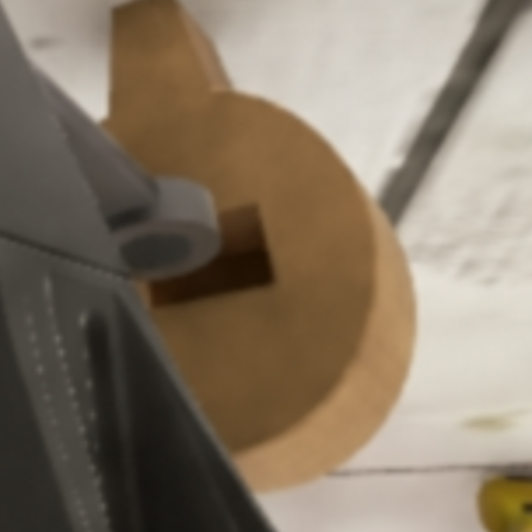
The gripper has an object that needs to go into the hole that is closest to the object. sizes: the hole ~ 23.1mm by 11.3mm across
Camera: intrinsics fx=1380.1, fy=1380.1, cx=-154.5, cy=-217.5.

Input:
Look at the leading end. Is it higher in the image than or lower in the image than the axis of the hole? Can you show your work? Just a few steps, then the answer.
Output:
Leading end at (174, 254), hole at (186, 260)
Gap along the axis ≈ 8.7 mm
Pushed straight in, it lands at (197, 274)
Its miss has a component of 16.0 px toward the bottom of the picture
Scale that way ≈ 7.24 px/mm
Offset = 16.0 / 7.24 = 2.2 mm
Answer: lower
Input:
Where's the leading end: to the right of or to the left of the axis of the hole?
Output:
right
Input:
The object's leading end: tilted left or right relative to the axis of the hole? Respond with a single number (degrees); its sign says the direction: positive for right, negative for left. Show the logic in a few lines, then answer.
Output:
Leading end at (174, 254)
20 mm back along its center line: (112, 198)
If it were straight, that would be at (117, 204)
The difference has a component of 5.0 px left
At about 7.64 px/mm, that's 5.0 / 7.64 = 0.7 mm
Its tail end leans asin(0.7 / 20) = 2° that way, so its leading end points right
Answer: 2
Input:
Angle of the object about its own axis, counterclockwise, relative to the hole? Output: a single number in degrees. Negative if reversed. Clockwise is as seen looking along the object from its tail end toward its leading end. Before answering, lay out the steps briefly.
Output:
Across its leading end, its midline runs from (141, 264) to (208, 243)
Matched to the hole, that would run from (141, 262) to (209, 246)
So it's rolled about 4° counterclockwise
Answer: 4
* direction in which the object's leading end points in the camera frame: [0.54, 0.56, 0.62]
